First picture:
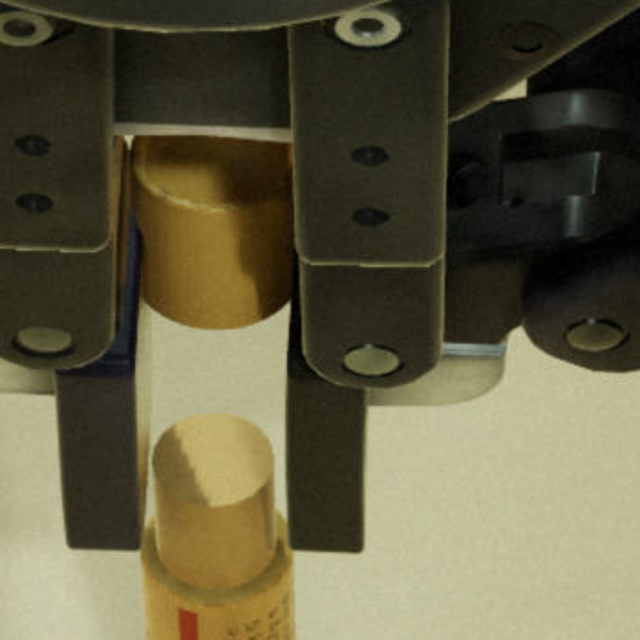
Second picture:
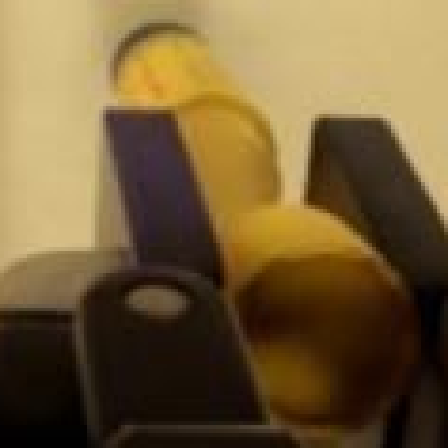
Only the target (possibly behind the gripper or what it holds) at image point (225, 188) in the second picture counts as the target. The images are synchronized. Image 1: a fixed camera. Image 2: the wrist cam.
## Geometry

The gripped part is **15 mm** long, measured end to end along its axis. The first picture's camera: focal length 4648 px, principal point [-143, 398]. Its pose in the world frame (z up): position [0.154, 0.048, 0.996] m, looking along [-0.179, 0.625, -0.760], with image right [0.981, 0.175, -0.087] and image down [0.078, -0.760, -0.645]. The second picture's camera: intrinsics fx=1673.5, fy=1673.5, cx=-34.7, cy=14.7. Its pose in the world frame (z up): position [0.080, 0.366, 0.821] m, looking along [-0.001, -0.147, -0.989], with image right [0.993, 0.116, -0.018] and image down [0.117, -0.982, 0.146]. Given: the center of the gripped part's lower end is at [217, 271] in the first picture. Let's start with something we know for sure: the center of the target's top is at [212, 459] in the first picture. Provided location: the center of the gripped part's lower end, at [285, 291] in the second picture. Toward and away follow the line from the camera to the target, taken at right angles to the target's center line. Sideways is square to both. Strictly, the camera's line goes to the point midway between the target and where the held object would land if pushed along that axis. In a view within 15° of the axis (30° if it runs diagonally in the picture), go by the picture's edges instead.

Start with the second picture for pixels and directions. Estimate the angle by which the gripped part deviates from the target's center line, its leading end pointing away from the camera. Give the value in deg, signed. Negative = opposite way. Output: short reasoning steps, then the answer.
If it were straight, the gripped part would be seen about 20° from end-on
It's seen about 18° from end-on
Its rear end leans 20 - 18 = 2° closer to the camera, so its leading end points farther from the camera
Answer: 2
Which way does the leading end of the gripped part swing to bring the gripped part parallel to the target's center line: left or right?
right
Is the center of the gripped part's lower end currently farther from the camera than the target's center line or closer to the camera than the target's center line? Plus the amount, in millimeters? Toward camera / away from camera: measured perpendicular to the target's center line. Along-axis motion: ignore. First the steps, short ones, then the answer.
The second picture: leading end at [285, 291], target at [225, 188]
The first picture: leading end at [217, 271], target at [212, 459]
Let g be the gap along the axis, d the offset away from the second picture's camera, and s the offset to the right in the second picture
s ≈ 0.3 mm
In the second picture it looks 10.0 mm out along the axis: 0.28 g + 0.96 d = 10.0
In the first picture it looks 16.9 mm out along the axis: 0.64 g - 0.69 d + 0.34 s = 16.9
Solving: g = 28.5 mm, d = 2.1 mm
Answer: 2.1 mm farther
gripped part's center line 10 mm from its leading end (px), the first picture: [216, 192]
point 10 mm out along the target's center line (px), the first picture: [209, 391]
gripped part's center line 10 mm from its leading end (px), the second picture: [310, 323]
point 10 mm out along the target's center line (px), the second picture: [239, 213]
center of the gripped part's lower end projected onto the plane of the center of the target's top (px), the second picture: [237, 204]
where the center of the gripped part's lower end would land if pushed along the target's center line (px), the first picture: [225, 473]
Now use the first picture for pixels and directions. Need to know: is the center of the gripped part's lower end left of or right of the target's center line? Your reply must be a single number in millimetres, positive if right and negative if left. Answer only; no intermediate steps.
1.2
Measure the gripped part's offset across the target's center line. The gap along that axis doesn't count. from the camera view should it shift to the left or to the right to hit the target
to the left
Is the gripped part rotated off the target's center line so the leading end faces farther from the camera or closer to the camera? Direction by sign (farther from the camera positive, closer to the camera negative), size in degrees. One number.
-3
